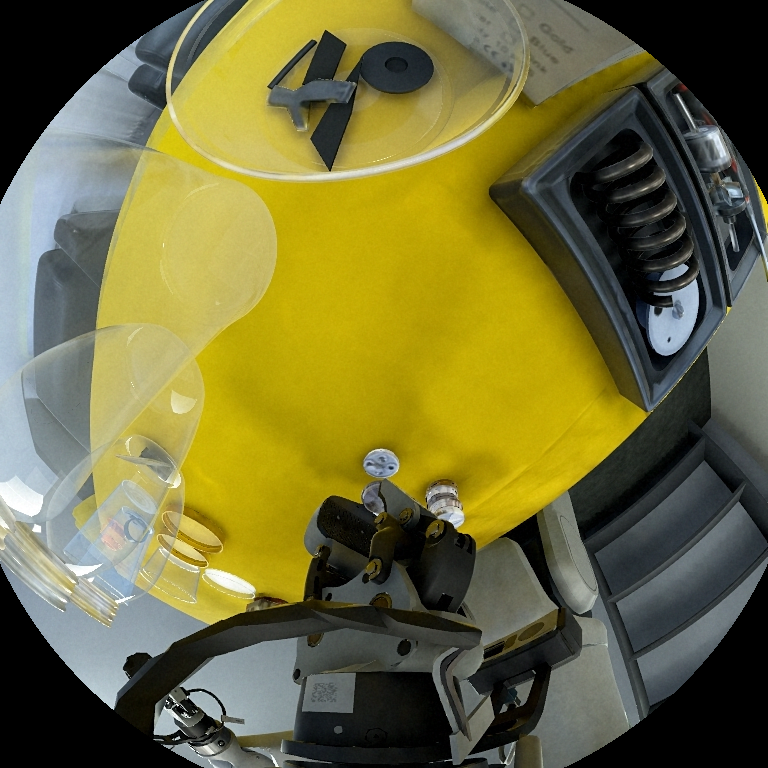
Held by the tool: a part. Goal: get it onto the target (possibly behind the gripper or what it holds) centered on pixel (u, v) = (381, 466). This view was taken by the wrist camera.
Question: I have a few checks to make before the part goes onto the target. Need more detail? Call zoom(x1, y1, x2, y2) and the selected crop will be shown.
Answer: zoom(320, 420, 420, 520)
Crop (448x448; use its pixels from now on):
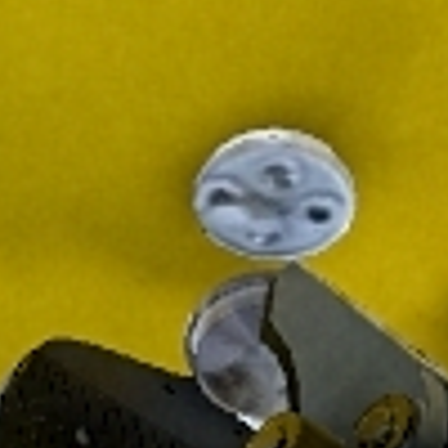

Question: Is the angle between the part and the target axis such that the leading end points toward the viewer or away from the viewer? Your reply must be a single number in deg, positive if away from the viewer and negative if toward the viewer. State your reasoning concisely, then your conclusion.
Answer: If it were straight, the part would be seen about 50° from end-on
It's seen about 40° from end-on
Its rear end leans 50 - 40 = 10° toward the viewer, so its leading end points away from the viewer
Answer: 10

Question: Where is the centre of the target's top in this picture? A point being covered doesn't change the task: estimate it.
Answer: (274, 208)

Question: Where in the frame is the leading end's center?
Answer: (273, 336)

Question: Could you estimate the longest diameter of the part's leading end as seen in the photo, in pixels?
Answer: 175 px

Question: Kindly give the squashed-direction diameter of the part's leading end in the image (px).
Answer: 131 px

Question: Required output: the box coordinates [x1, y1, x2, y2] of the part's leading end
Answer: [185, 267, 360, 399]

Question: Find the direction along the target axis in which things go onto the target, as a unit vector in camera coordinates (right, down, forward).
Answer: [0.00, -0.48, 0.88]

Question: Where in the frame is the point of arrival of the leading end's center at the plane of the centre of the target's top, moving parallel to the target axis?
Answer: (274, 214)

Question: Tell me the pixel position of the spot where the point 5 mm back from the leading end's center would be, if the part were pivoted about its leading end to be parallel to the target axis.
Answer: (273, 362)
